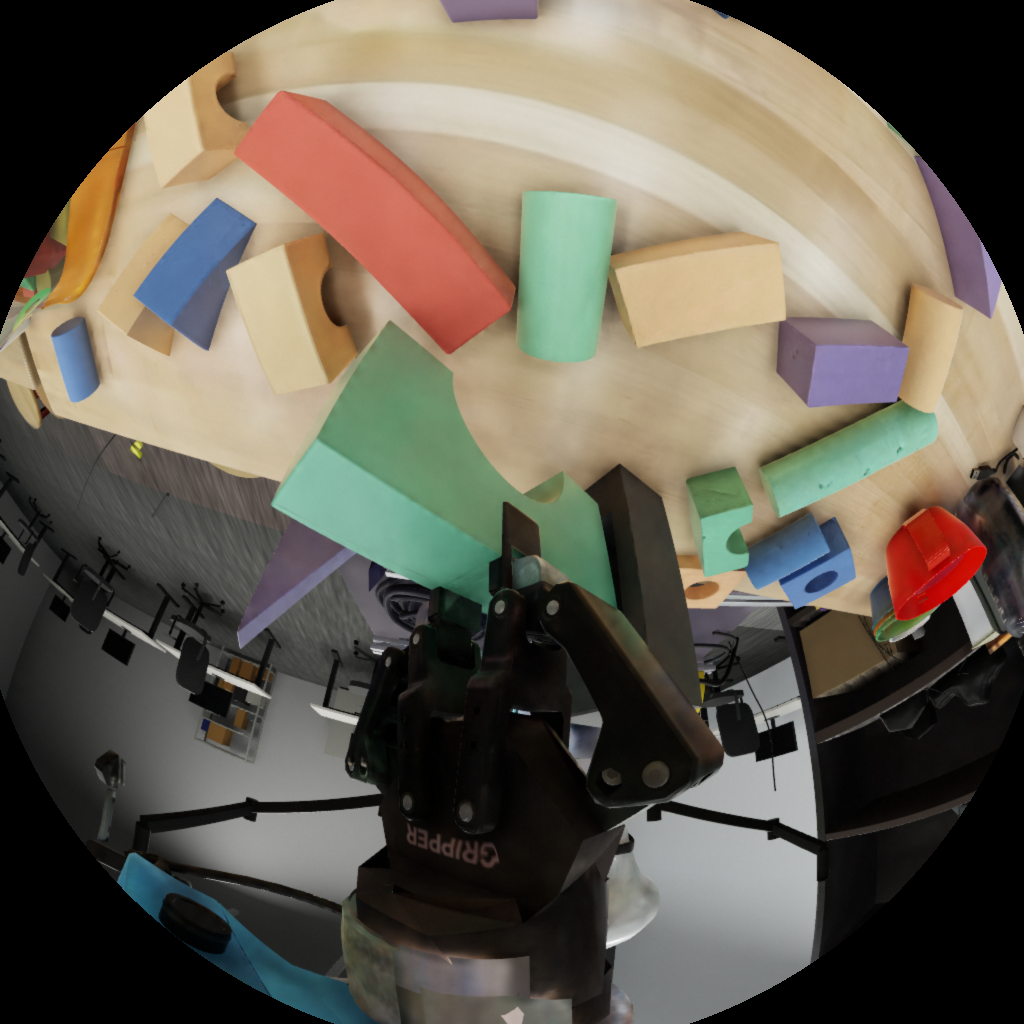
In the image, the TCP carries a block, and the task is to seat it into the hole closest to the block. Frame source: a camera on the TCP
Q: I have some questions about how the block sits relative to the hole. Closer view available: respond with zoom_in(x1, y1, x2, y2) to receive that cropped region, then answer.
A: zoom_in(290, 310, 700, 720)
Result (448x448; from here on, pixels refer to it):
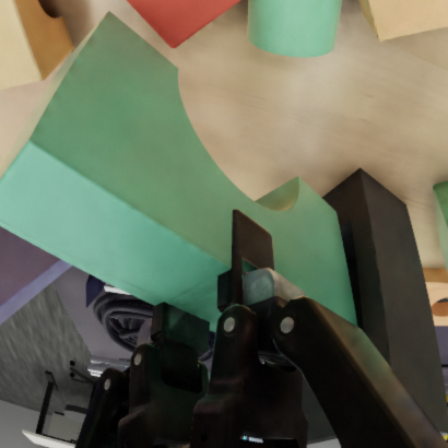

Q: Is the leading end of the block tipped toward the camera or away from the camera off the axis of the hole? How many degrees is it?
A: 13 degrees away
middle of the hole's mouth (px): [330, 292]
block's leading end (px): [317, 284]
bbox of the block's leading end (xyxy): [283, 211, 361, 364]
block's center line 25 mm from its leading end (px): [289, 265]
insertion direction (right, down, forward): [0.80, 0.45, 0.39]
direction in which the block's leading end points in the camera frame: [0.66, 0.47, 0.59]
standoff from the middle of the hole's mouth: 0.010 m
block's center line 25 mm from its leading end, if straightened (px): [280, 264]
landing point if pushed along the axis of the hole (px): [331, 291]
